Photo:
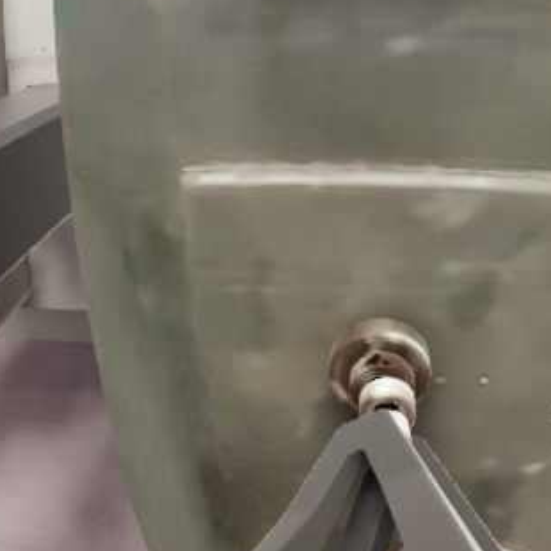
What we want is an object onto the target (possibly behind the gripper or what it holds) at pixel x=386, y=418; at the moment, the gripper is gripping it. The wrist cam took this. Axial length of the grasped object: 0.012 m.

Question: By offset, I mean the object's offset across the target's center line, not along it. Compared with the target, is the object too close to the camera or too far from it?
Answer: Too close
